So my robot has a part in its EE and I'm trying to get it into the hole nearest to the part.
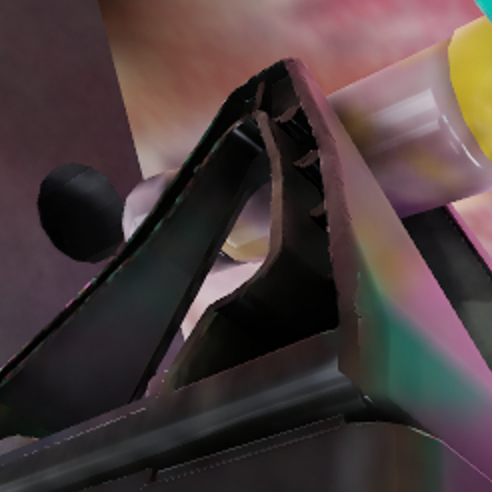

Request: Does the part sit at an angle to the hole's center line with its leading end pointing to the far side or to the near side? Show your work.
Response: Leading end at [163, 233]
50 mm back along its center line: [383, 147]
If it were straight, that would be at [380, 127]
The difference has a component of 6.2 px to the near side
At about 3.41 px/mm, that's 6.2 / 3.41 = 1.8 mm
Its back end leans asin(1.8 / 50) = 2° that way, so its leading end points to the far side
Answer: Far side
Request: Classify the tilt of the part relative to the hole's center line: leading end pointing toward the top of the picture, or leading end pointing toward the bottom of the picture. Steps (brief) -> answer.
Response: Leading end at [163, 233]
50 mm back along its center line: [383, 147]
If it were straight, that would be at [380, 127]
The difference has a component of 18.2 px toward the bottom of the picture
At about 7.04 px/mm, that's 18.2 / 7.04 = 2.6 mm
Its back end leans asin(2.6 / 50) = 3° that way, so its leading end points toward the top of the picture
Answer: Up
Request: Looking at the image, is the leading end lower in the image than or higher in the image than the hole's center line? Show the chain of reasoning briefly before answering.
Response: Leading end at [163, 233], hole at [83, 211]
Gap along the axis ≈ 25.9 mm
Pushed straight in, it lands at [84, 271]
Its miss has a component of 53.3 px toward the bottom of the picture
Scale that way ≈ 4.75 px/mm
Offset = 53.3 / 4.75 = 11.2 mm
Answer: Lower
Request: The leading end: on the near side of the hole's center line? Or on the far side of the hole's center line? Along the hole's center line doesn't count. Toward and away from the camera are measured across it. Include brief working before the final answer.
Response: Leading end at [163, 233], hole at [83, 211]
Gap along the axis ≈ 25.9 mm
Pushed straight in, it lands at [84, 271]
Its miss has a component of 25.9 px to the near side
Scale that way ≈ 3.78 px/mm
Offset = 25.9 / 3.78 = 6.9 mm
Answer: Near side
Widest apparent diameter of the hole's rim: 104 px
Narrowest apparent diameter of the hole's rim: 82 px
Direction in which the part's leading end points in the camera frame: [-0.66, 0.35, 0.66]
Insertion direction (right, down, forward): [-0.66, 0.41, 0.63]
